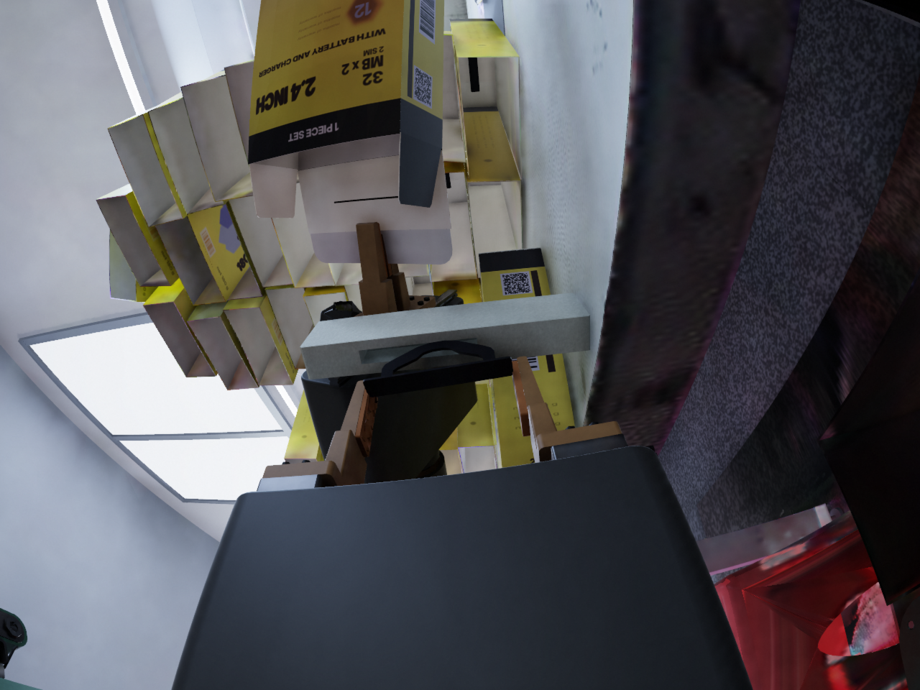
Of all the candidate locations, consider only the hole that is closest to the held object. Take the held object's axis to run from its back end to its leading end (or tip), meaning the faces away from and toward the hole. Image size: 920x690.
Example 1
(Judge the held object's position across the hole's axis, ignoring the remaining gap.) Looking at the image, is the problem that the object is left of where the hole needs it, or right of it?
It's right of it.
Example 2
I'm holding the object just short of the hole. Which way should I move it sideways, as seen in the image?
Left.
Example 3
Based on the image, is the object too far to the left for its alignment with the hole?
No
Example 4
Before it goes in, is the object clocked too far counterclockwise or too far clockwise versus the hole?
counterclockwise
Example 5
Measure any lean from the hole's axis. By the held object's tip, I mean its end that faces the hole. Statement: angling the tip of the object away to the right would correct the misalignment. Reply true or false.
true
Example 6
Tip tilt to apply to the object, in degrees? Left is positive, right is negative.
-4.5°
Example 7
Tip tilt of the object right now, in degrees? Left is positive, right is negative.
+4.5°
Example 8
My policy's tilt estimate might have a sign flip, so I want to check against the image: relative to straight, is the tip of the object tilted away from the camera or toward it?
The tip is tilted toward the camera.
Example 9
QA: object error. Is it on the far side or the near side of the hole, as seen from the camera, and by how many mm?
Near side, 6.3 mm
